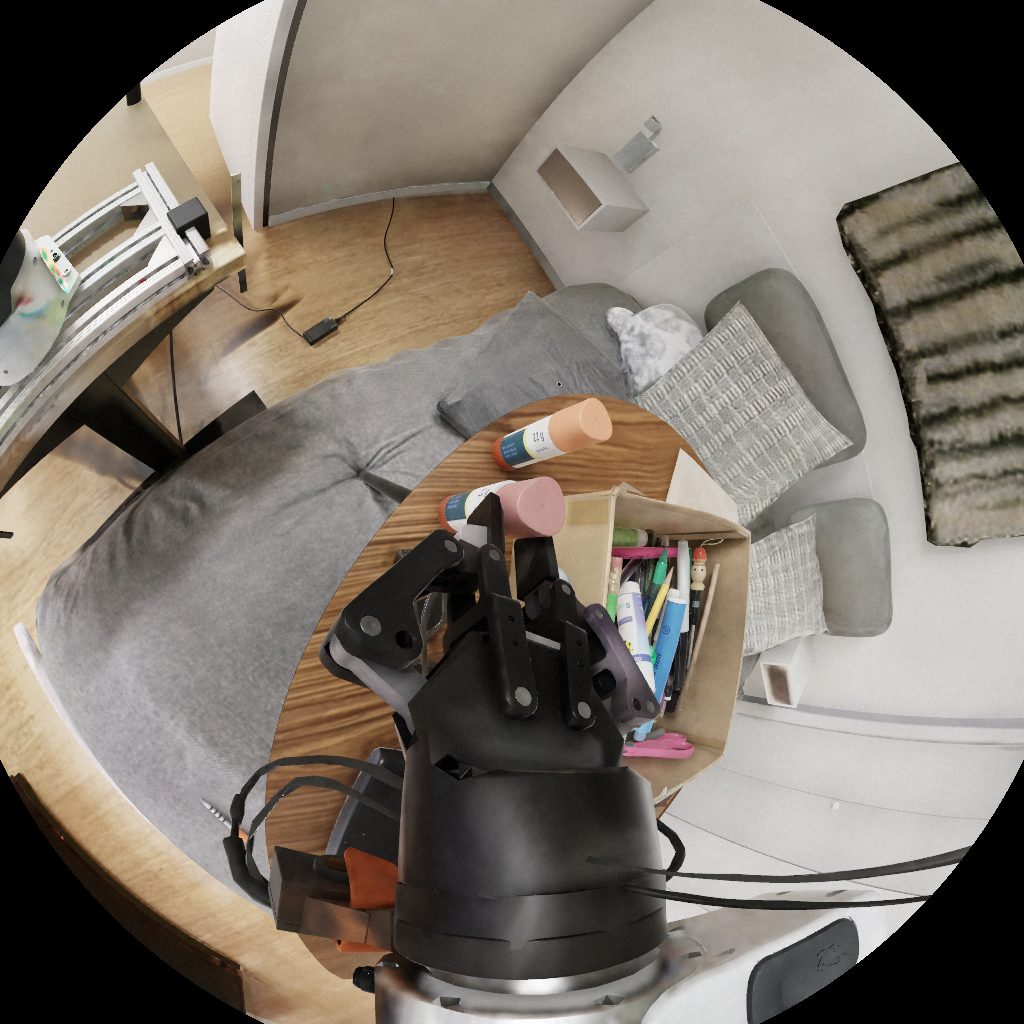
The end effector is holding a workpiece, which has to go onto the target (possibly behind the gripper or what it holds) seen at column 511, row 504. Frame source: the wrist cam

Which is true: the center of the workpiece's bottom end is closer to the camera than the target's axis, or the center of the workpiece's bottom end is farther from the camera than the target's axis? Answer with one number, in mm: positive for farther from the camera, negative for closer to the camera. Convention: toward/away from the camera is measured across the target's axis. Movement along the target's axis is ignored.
-10.6

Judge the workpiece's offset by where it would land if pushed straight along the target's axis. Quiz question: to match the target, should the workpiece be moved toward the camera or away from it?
Away from it

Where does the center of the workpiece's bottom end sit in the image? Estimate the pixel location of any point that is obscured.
(515, 510)

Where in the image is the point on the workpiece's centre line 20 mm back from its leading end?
(538, 507)

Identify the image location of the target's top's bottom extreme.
(515, 528)

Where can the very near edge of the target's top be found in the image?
(490, 507)

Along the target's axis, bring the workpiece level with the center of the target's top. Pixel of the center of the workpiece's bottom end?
(496, 513)

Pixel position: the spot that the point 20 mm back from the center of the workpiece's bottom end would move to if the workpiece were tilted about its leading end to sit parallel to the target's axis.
(538, 507)
